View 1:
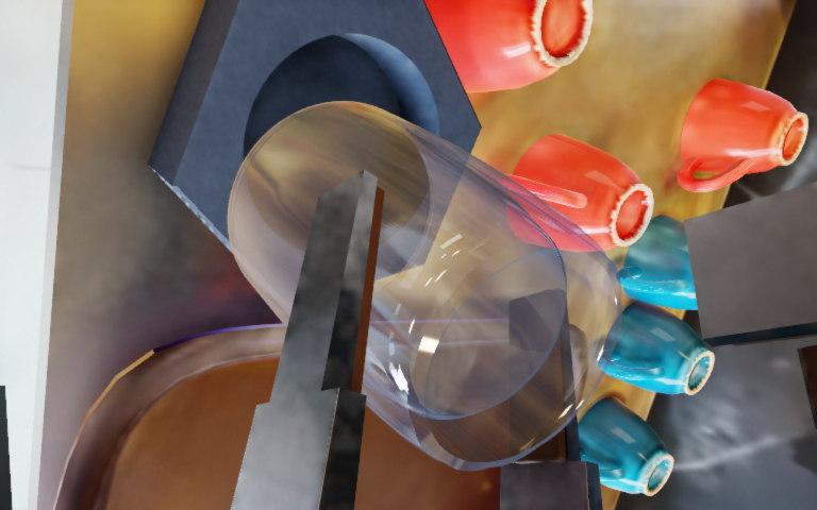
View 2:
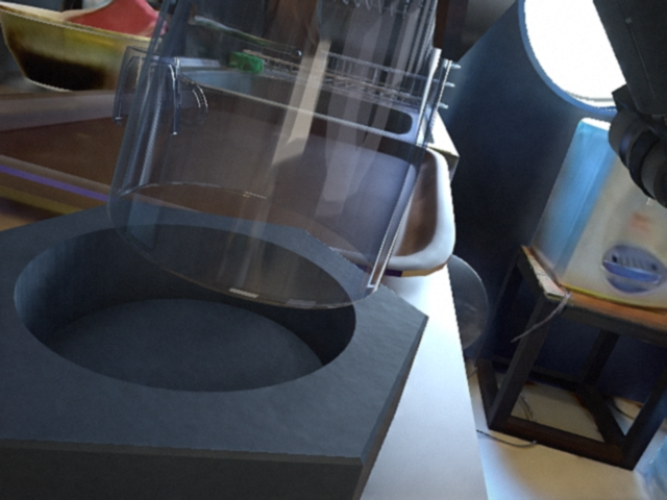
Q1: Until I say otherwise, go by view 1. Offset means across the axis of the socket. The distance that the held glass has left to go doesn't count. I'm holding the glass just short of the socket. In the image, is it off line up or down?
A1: down

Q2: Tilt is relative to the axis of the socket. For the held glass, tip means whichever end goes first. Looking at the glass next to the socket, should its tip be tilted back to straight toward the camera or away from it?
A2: Its tip should be tilted back toward the camera.

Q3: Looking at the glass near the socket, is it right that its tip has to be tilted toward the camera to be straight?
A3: Yes

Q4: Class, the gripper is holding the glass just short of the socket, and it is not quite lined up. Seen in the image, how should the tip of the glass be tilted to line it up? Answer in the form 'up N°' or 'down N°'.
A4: down 4°
